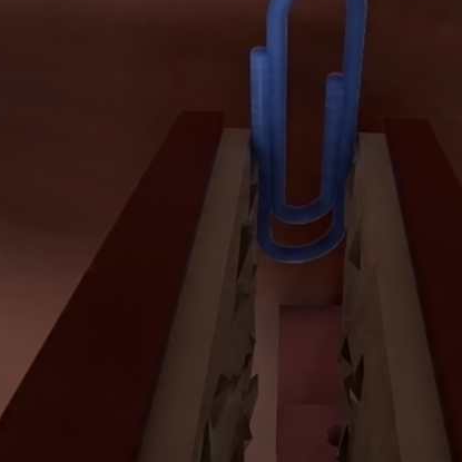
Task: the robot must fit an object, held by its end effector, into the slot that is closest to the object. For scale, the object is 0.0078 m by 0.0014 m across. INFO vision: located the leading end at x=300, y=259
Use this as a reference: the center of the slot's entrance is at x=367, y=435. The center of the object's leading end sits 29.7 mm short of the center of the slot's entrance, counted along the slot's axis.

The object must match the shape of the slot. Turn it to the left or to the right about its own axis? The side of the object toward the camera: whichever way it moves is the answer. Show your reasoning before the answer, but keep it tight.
Across its leading end, its midline runs from x=266, y=265 to x=334, y=253
Matched to the slot, that would run from x=265, y=259 to x=335, y=259
So it's rolled about 13° to the right
Answer: left
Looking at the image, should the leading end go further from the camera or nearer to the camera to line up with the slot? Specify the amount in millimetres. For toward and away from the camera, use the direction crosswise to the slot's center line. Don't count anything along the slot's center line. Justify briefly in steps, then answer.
Leading end at x=300, y=259, slot at x=367, y=435
Gap along the axis ≈ 29.7 mm
Pushed straight in, it lands at x=291, y=419
Its miss has a component of 4.9 px further from the camera
Scale that way ≈ 8.84 px/mm
Offset = 4.9 / 8.84 = 0.6 mm
Answer: 0.6 mm nearer
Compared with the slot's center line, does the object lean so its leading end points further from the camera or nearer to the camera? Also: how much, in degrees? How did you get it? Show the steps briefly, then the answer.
If it were straight, the object would be seen about 35° from end-on
It's seen about 40° from end-on
Its back end leans 40 - 35 = 5° further from the camera, so its leading end points nearer to the camera
Answer: 5° nearer
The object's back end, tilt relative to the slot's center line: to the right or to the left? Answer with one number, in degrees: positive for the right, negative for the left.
-1
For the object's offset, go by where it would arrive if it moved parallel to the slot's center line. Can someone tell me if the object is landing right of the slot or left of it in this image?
It's landing left of it.
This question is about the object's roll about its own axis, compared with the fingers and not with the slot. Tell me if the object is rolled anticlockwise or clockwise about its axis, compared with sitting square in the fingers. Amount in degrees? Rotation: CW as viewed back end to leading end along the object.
14° anticlockwise
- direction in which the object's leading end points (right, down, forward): [-0.06, 0.73, 0.68]
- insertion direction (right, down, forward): [-0.07, 0.68, 0.73]
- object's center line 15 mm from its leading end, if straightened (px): x=308, y=136
